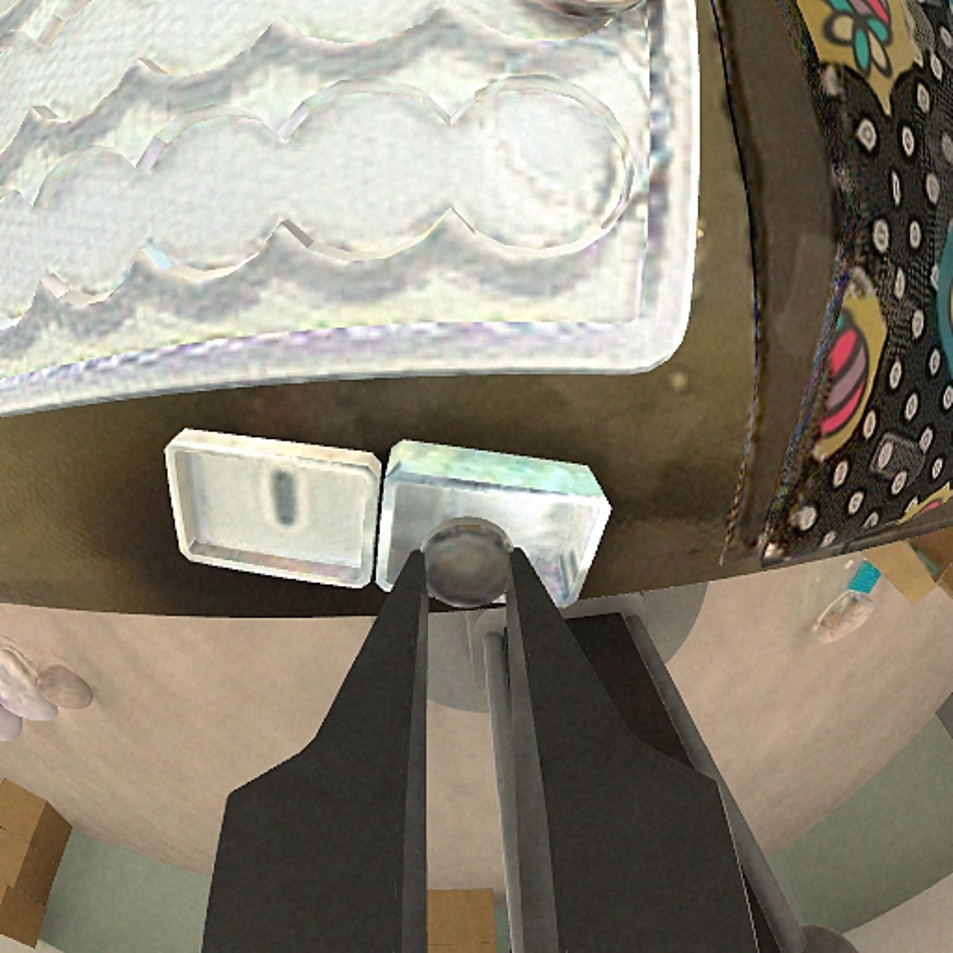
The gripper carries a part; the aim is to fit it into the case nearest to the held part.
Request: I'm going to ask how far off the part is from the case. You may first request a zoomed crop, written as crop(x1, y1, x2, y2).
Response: crop(240, 350, 690, 800)
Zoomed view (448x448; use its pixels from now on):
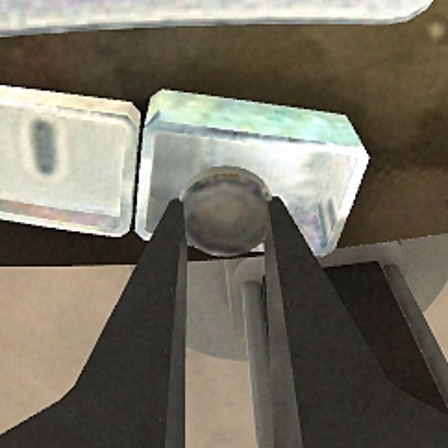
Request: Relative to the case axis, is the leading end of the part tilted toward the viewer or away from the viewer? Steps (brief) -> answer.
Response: Leading end at (225, 204)
10 mm back along its center line: (227, 253)
If it were straight, that would be at (229, 262)
The difference has a component of 8.2 px toward the viewer
At about 6.83 px/mm, that's 8.2 / 6.83 = 1.2 mm
Its rear end leans asin(1.2 / 10) = 7° that way, so its leading end points away from the viewer
Answer: Away
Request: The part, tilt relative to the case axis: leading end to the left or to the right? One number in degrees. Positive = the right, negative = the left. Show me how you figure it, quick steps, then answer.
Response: Leading end at (225, 204)
10 mm back along its center line: (227, 253)
If it were straight, that would be at (229, 262)
The difference has a component of 1.4 px to the left
At about 9.56 px/mm, that's 1.4 / 9.56 = 0.1 mm
Its rear end leans asin(0.1 / 10) = 1° that way, so its leading end points to the right
Answer: 1
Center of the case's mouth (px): (248, 196)
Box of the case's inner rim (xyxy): [144, 129, 360, 249]
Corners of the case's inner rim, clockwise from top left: (154, 129), (360, 155), (325, 249), (144, 232)
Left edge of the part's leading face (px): (178, 208)
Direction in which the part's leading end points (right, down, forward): [-0.03, -0.37, 0.93]
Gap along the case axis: 1.2 mm
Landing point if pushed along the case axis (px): (225, 198)
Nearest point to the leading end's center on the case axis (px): (249, 202)
